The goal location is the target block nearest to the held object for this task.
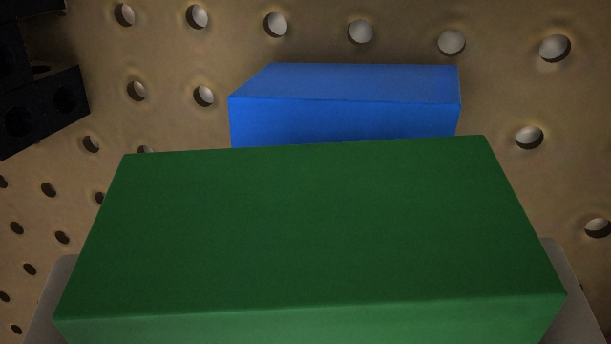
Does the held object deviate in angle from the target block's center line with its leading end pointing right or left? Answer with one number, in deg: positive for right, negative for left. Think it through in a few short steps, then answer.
Leading end at (306, 254)
10 mm back along its center line: (307, 295)
If it were straight, that would be at (292, 286)
The difference has a component of 17.1 px right
At about 5.2 px/mm, that's 17.1 / 5.2 = 3.3 mm
Its rear end leans asin(3.3 / 10) = 19° that way, so its leading end points left
Final answer: -19
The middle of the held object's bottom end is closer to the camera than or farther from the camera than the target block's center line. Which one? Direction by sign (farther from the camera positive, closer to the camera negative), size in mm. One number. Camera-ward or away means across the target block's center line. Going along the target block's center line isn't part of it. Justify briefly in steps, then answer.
Leading end at (306, 254), target block at (331, 208)
Gap along the axis ≈ 25.5 mm
Pushed straight on, it lands at (332, 193)
Its miss has a component of 14.2 px closer to the camera
Scale that way ≈ 3.18 px/mm
Offset = 14.2 / 3.18 = 4.5 mm
Final answer: -4.5
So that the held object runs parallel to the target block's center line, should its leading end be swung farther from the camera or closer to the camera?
farther
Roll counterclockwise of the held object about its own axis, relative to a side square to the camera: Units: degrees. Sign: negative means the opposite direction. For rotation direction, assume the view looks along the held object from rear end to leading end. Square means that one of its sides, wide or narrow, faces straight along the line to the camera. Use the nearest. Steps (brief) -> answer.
Across its leading end, its midline runs from (161, 259) to (452, 249)
Square to the camera, that would run from (160, 258) to (451, 250)
So it's rolled about 1° counterclockwise
Final answer: 1
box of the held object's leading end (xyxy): [117, 133, 485, 333]
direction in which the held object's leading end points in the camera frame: [-0.02, -0.66, 0.75]
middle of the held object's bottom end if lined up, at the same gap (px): (306, 271)
